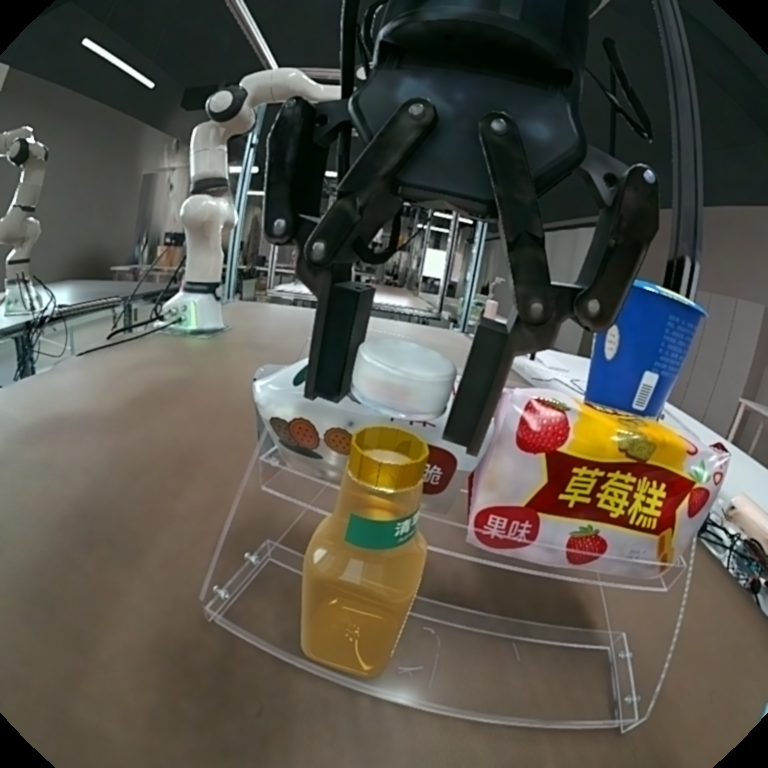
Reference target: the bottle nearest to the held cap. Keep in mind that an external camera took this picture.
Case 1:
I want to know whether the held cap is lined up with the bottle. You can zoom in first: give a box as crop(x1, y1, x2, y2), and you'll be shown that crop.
crop(320, 300, 500, 480)
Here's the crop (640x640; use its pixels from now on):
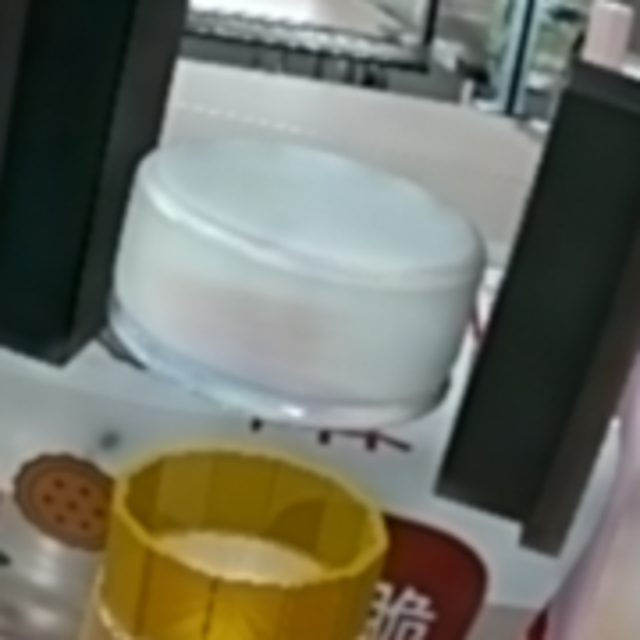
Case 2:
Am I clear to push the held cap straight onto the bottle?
No. Tilt the held cap's tail end 4° left and 4° away from the camera, pivoting on its bottom. Then slide it straight on.
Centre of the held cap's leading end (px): (280, 339)
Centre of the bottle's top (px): (250, 508)
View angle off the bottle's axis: 62°
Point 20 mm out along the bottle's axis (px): (280, 352)
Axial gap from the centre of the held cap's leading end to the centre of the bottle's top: 21.8 mm
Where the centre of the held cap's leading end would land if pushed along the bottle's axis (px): (248, 510)
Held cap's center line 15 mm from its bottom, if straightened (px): (305, 209)
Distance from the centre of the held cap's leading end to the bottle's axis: 0.5 mm
